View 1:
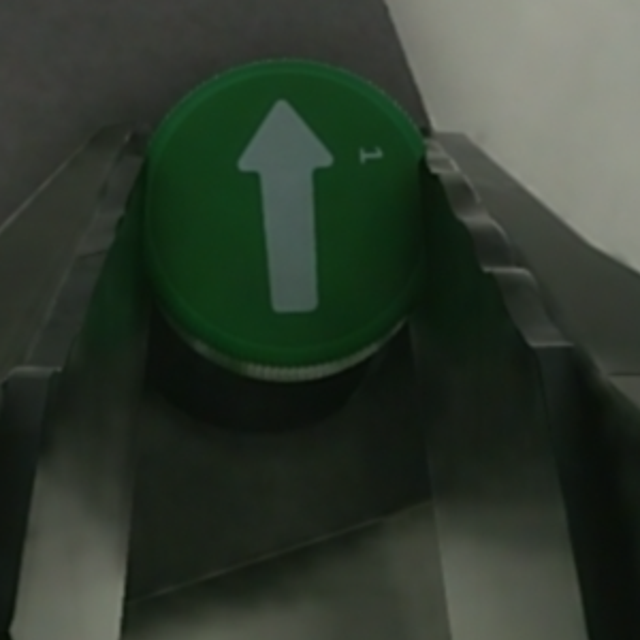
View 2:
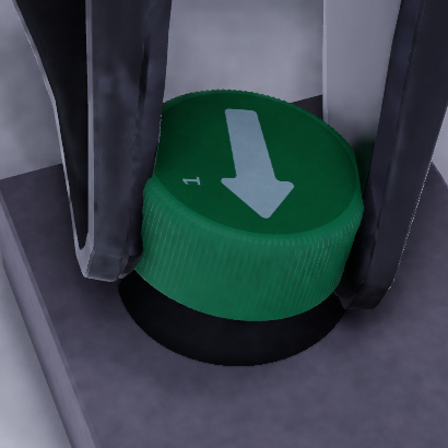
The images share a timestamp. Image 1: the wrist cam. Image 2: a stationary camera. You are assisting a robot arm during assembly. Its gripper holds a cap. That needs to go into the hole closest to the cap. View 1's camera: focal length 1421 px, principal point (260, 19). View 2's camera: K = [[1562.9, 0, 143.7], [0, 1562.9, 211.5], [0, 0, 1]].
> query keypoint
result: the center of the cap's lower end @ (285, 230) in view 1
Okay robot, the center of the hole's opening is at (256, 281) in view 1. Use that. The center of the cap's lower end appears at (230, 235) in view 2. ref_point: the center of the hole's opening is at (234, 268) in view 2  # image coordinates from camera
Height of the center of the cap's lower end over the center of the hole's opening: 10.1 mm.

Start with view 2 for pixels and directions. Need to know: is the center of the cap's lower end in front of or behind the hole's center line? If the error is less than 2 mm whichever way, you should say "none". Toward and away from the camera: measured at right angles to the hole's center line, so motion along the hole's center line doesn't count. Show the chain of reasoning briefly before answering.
View 2: leading end at (230, 235), hole at (234, 268)
View 1: leading end at (285, 230), hole at (256, 281)
Let g be the gap along the axis, d the offset away from view 2's camera, and s the offset to the right in view 2
s ≈ -0.7 mm
In view 2 it looks 4.1 mm out along the axis: 0.63 g + 0.78 d = 4.1
In view 1 it looks 5.9 mm out along the axis: 0.32 g - 0.82 d - 0.47 s = 5.9
Solving: g = 10.1 mm, d = -2.9 mm
So: in front
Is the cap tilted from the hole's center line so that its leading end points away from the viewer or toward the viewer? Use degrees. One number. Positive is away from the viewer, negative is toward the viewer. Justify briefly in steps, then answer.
Leading end at (230, 235)
10 mm back along its center line: (247, 176)
If it were straight, that would be at (233, 182)
The difference has a component of 8.2 px away from the viewer
At about 6.11 px/mm, that's 8.2 / 6.11 = 1.3 mm
Its tail end leans asin(1.3 / 10) = 7° that way, so its leading end points toward the viewer
So: -7
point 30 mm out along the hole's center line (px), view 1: (321, 194)
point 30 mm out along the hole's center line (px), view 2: (242, 108)
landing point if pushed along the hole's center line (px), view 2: (228, 284)
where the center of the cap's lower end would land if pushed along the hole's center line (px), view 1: (265, 257)
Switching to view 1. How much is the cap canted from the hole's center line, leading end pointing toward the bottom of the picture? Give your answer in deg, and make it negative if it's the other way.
-7
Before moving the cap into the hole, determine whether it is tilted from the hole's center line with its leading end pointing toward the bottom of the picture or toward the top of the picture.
up
